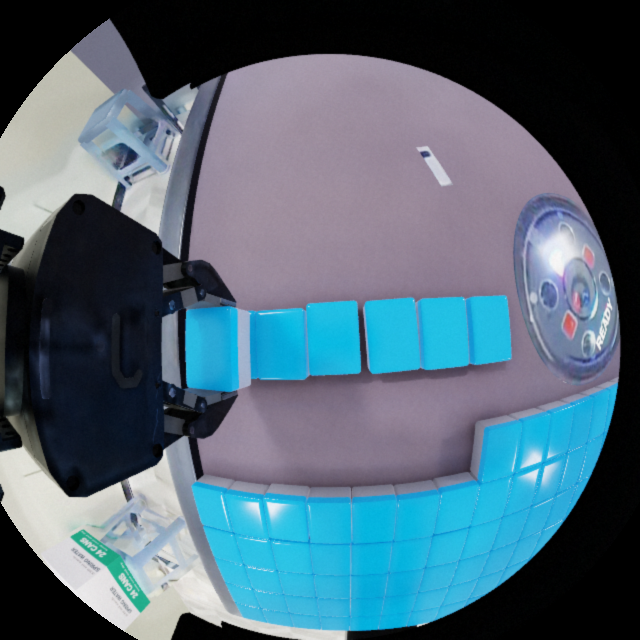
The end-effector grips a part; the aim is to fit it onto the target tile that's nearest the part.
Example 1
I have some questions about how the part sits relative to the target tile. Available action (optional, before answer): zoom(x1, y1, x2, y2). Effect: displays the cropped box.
zoom(170, 280, 300, 410)
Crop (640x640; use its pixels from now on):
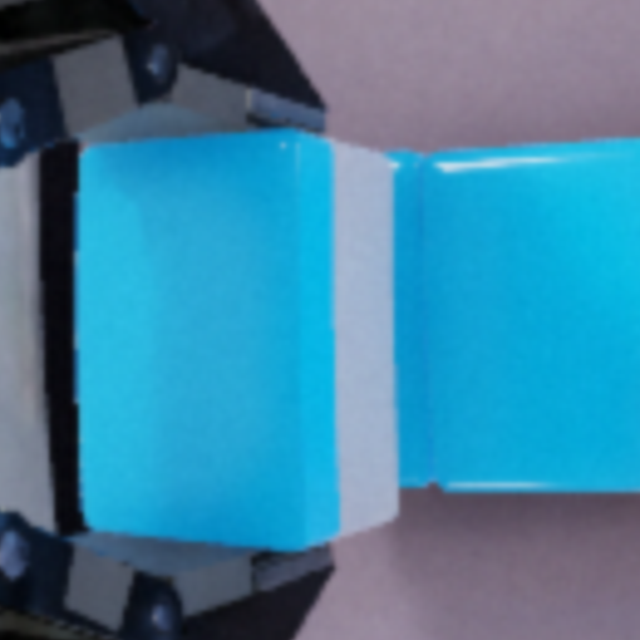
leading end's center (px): [286, 337]
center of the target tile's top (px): [312, 321]
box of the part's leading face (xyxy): [187, 152, 403, 521]
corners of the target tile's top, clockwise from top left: [210, 162], [417, 148], [428, 490], [219, 482]
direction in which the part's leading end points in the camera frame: [0.19, 0.09, 0.98]
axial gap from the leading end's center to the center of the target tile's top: 12.7 mm
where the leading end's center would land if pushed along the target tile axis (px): [324, 334]
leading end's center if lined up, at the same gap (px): [274, 323]
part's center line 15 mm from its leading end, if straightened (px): [236, 340]
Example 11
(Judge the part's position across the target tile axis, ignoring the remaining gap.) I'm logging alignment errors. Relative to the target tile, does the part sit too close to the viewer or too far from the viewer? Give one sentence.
It sits too close to the viewer.
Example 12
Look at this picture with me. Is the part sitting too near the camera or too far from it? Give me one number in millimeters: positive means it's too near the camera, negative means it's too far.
+1.9 mm
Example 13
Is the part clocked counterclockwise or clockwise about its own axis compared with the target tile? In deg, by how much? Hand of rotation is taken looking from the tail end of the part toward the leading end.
1° clockwise
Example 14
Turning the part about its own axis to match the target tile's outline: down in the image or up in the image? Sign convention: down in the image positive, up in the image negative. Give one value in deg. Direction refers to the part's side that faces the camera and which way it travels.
-1
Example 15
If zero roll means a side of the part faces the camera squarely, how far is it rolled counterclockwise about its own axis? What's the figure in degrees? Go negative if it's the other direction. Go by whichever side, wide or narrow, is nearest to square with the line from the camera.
-1
